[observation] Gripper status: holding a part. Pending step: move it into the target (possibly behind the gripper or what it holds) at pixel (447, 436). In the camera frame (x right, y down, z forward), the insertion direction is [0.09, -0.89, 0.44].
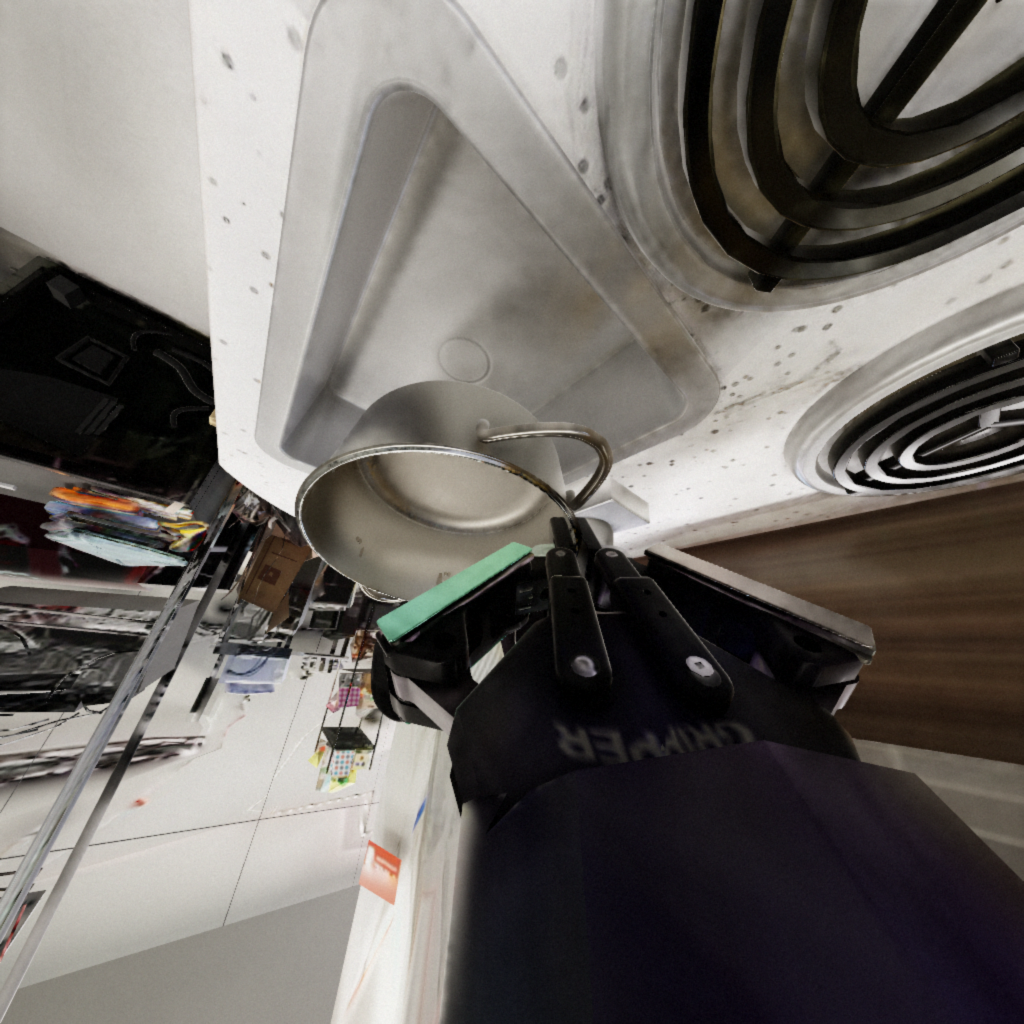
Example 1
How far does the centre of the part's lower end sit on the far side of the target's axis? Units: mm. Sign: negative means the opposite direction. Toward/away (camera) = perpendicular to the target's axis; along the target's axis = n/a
2.2
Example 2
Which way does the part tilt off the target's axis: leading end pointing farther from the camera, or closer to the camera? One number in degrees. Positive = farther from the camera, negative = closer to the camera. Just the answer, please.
14
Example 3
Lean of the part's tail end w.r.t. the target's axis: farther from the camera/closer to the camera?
Closer
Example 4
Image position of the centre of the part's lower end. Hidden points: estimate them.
[460, 466]
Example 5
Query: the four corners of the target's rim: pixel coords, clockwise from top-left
[389, 40], [697, 411], [460, 525], [276, 454]
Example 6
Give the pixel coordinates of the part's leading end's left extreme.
[370, 445]
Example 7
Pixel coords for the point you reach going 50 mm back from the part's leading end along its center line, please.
[448, 533]
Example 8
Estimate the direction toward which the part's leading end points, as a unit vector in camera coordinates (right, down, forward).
[0.02, -0.77, 0.64]
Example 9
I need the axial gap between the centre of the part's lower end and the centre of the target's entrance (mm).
17.7 mm
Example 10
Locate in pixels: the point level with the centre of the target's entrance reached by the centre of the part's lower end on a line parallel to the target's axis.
[465, 443]
